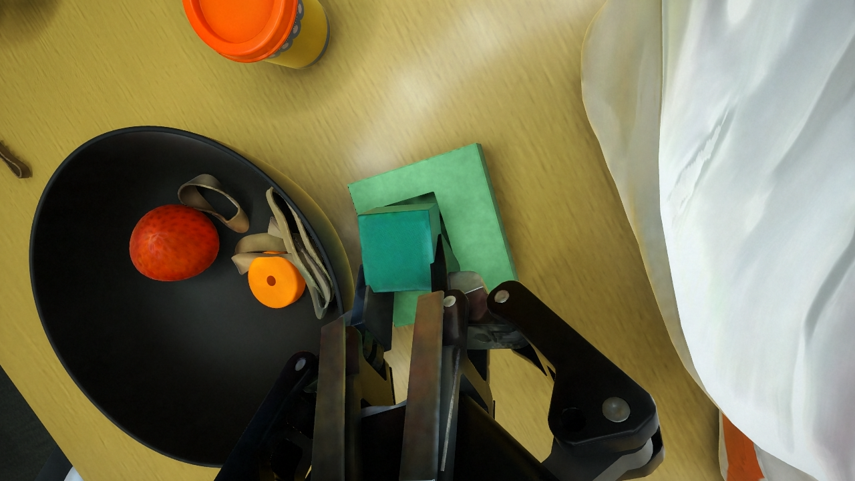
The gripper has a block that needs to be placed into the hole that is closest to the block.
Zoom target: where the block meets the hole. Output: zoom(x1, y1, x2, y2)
zoom(350, 170, 510, 330)
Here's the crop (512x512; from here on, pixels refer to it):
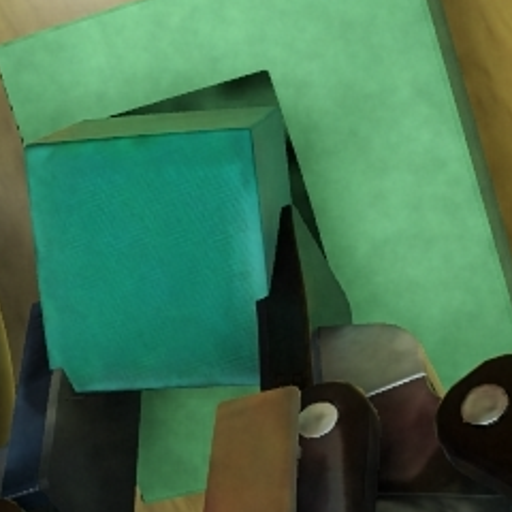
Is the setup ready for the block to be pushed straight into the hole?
Not yet. Turn the block 11.7° counterclockwise, as seen from its back end. Then push it straight in.
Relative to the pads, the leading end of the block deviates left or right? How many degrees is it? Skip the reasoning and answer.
right, 1.7°
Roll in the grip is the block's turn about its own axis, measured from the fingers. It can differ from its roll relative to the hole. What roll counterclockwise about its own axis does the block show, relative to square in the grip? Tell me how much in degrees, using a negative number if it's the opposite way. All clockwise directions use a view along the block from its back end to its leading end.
-17.9
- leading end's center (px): (192,227)
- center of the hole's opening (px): (201,214)
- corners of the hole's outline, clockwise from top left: (64,129), (269,67), (340,301), (137,351)
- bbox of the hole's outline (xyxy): [64, 67, 340, 351]
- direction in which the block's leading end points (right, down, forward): [0.21, -0.22, 0.95]
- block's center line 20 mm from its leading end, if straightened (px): (155,259)
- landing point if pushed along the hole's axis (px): (202,218)
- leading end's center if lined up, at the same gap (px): (190,223)
